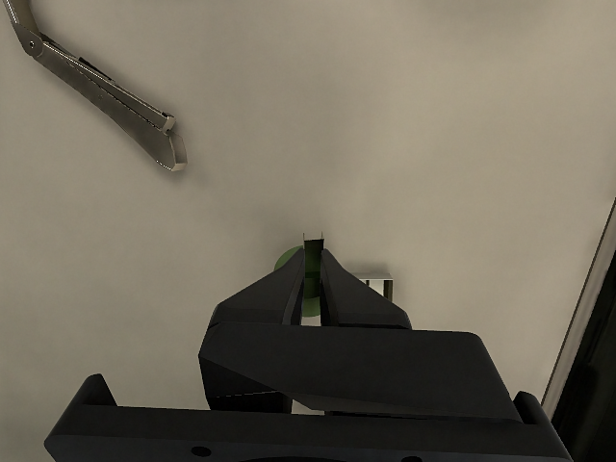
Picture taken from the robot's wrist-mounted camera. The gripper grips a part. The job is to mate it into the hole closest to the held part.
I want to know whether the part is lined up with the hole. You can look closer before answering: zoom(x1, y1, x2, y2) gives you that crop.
zoom(260, 200, 360, 300)
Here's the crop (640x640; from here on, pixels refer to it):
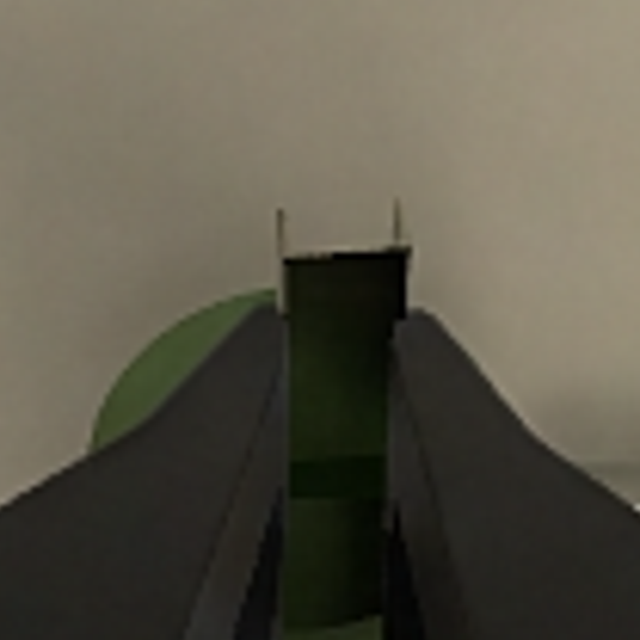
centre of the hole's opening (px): [297, 447]
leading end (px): [337, 433]
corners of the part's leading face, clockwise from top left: [278, 416], [389, 405], [397, 451], [284, 462]
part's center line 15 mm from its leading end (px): [340, 316]
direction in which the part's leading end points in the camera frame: [-0.01, 0.67, 0.74]
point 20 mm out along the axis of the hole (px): [279, 290]
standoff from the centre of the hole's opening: 1.4 mm
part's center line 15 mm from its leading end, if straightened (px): [327, 317]
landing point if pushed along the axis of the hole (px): [338, 443]
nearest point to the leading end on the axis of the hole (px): [296, 437]

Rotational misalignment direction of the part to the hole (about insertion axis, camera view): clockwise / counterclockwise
counterclockwise

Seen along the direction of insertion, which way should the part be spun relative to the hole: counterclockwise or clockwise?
It should be spun clockwise.

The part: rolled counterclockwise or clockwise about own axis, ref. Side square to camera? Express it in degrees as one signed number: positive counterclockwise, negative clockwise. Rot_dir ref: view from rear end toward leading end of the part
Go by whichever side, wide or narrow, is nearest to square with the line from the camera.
+9

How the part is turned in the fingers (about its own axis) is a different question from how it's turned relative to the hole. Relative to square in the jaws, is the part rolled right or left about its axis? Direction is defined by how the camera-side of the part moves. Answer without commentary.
right

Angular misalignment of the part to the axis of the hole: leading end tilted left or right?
left

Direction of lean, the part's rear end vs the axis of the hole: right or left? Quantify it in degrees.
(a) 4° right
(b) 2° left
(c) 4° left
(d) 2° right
a

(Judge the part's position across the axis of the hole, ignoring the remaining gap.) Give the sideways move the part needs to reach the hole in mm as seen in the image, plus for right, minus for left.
-3.3 mm

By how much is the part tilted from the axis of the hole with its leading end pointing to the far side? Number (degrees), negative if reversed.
0
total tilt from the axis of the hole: 4°
